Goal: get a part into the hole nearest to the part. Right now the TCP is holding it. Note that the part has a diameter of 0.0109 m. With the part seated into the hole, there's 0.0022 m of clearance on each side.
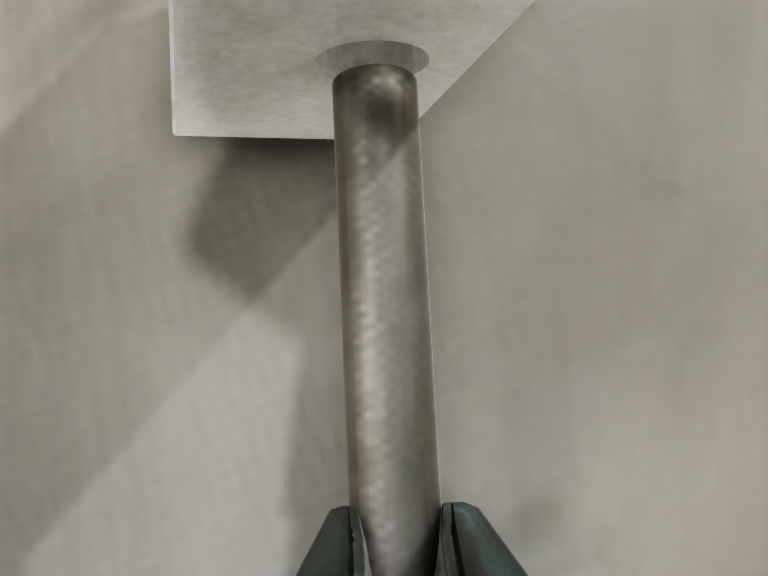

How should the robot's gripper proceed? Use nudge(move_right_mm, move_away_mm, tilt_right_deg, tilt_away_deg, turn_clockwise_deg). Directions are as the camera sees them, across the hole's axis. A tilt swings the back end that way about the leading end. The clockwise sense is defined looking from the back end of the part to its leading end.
nudge(-0.3, 2.6, 0, 5, 0)
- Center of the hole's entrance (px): (371, 62)
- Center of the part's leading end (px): (374, 78)
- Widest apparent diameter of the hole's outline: 116 px
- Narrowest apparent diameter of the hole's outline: 42 px
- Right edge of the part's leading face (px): (416, 76)
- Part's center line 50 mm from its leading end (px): (393, 477)
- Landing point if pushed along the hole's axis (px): (373, 55)
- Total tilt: 5 deg
